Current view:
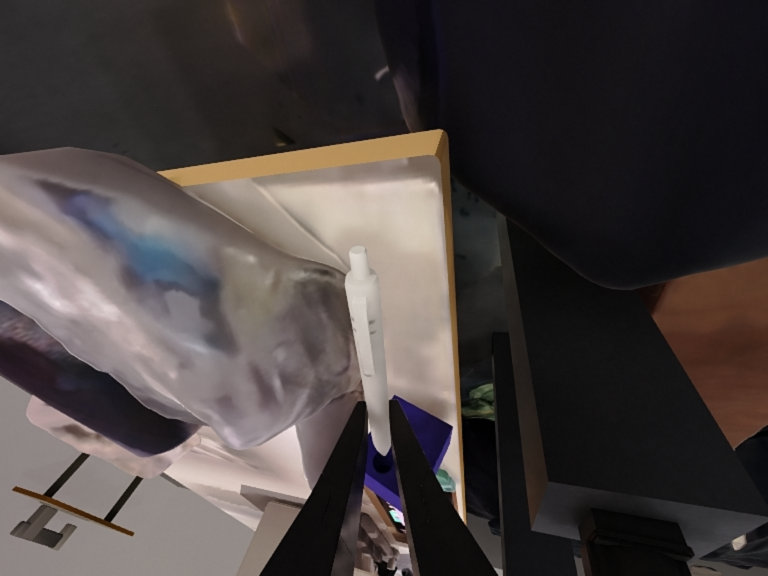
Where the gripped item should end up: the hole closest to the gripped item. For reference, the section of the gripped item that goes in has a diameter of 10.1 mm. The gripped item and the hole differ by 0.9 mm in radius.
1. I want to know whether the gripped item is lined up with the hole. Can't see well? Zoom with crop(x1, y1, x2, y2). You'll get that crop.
crop(330, 390, 430, 490)
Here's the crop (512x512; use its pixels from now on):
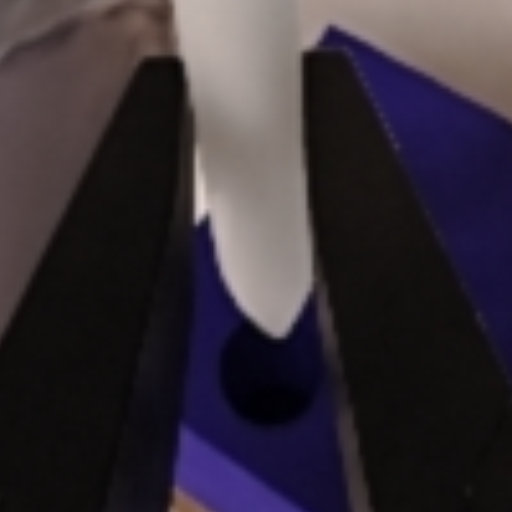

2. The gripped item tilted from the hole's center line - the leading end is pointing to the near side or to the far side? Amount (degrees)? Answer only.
1° to the far side

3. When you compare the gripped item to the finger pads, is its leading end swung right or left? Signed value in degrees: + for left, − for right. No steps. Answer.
0

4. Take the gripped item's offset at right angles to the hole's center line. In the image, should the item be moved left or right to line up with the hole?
Left

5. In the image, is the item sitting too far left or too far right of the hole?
Right
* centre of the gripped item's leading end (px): [279, 335]
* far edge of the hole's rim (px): [262, 314]
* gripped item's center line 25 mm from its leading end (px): [266, 239]
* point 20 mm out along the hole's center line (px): [258, 294]
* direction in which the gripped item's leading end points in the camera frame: [0.05, 0.75, 0.66]
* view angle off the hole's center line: 21°
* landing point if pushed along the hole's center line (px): [283, 365]
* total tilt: 1°
